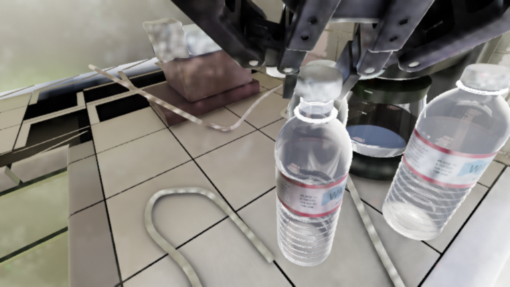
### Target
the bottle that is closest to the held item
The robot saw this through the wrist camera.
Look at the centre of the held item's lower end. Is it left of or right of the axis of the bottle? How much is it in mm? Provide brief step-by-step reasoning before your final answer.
Bottom at (316, 89), bottle at (316, 97)
Gap along the axis ≈ 11.8 mm
Pushed straight on, it lands at (314, 106)
Its miss has a component of 1.1 px left
Scale that way ≈ 1.47 px/mm
Offset = 1.1 / 1.47 = 0.7 mm
Final answer: 0.7 mm left
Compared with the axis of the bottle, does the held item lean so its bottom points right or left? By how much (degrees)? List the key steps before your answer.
Bottom at (316, 89)
10 mm back along its center line: (319, 75)
If it were straight, that would be at (317, 74)
The difference has a component of 1.5 px right
At about 1.67 px/mm, that's 1.5 / 1.67 = 0.9 mm
Its tail end leans asin(0.9 / 10) = 5° that way, so its bottom points left
Final answer: 5 deg left
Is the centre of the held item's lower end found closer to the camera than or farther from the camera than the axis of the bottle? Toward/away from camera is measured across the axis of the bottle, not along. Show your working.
Bottom at (316, 89), bottle at (316, 97)
Gap along the axis ≈ 11.8 mm
Pushed straight on, it lands at (314, 106)
Its miss has a component of 8.5 px closer to the camera
Scale that way ≈ 0.63 px/mm
Offset = 8.5 / 0.63 = 13.5 mm
Final answer: closer
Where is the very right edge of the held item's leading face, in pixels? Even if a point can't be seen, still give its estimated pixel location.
(340, 92)
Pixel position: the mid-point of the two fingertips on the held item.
(311, 86)
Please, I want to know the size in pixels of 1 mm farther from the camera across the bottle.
0.6
